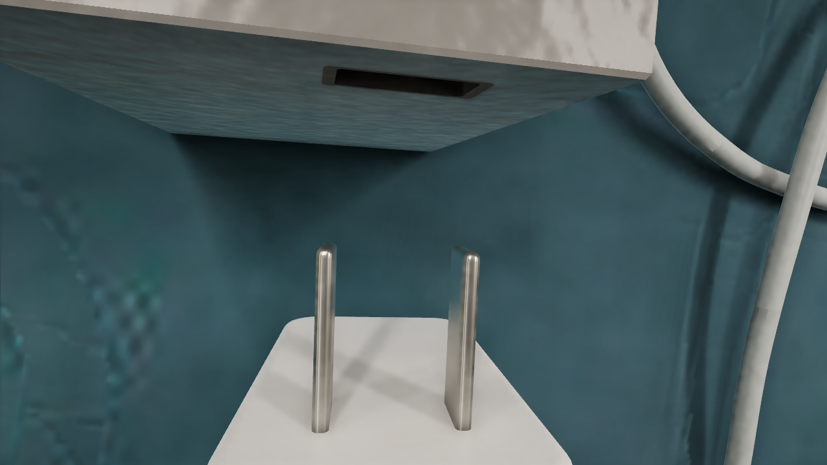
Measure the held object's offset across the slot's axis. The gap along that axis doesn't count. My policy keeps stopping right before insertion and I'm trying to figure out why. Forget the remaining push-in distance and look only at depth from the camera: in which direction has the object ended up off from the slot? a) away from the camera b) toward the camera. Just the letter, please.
b
